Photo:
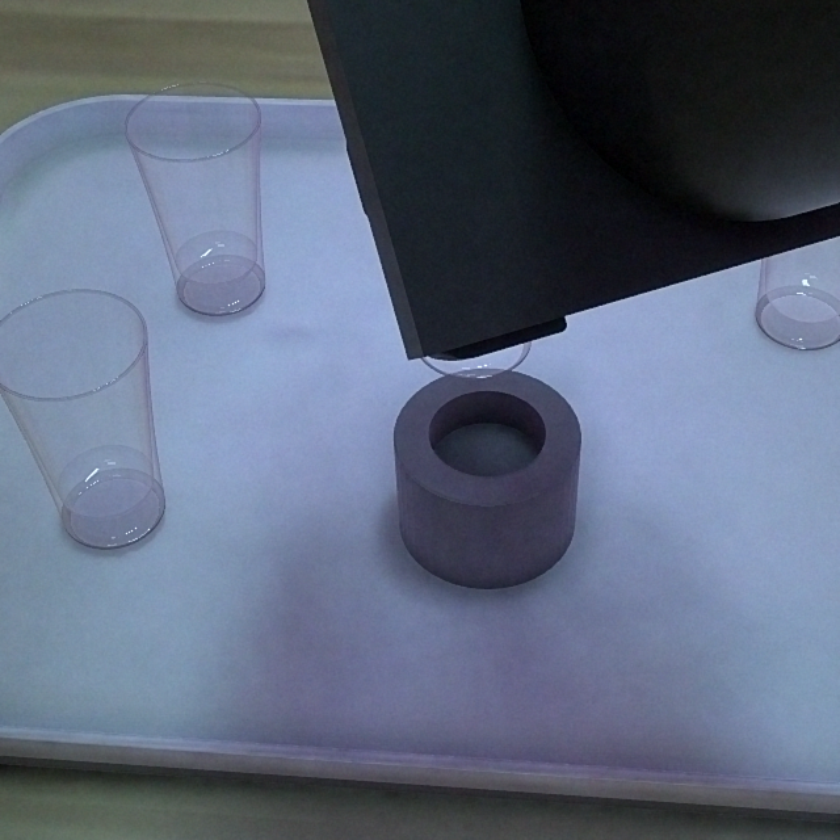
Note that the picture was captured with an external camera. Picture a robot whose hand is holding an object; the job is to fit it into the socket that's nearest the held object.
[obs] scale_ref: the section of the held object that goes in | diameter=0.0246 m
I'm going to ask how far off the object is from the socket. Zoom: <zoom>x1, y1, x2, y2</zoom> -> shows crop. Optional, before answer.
<zoom>360, 260, 650, 550</zoom>
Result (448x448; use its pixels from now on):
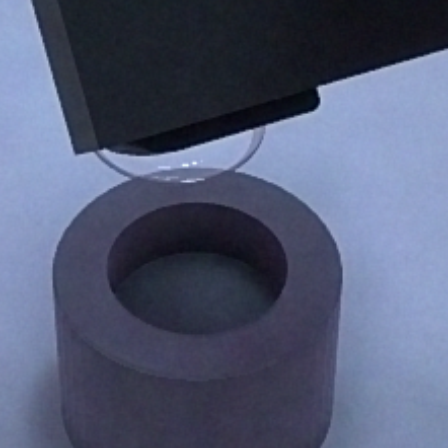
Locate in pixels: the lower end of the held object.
[174, 129]
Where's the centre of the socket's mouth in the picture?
[196, 266]
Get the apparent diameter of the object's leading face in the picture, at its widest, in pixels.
181
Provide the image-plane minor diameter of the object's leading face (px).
119
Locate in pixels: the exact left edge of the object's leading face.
[83, 129]
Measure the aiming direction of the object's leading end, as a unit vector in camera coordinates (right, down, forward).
[0.02, 0.72, 0.70]
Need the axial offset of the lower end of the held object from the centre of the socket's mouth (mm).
26.9
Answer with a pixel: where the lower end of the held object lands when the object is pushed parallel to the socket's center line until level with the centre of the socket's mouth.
[175, 270]
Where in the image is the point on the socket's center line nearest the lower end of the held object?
[197, 126]
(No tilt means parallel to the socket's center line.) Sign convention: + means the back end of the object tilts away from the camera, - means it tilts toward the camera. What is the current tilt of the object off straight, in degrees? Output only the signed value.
+2.2
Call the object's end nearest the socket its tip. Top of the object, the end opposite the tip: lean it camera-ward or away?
Camera-ward
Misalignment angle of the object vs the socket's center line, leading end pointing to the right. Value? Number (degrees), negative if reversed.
-0.7
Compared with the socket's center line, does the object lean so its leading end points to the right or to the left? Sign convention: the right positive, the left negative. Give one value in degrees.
-0.7
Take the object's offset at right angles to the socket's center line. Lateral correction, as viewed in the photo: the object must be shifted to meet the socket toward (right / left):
Right
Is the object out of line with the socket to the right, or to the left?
left
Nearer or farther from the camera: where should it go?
farther
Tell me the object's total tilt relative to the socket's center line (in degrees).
2.3
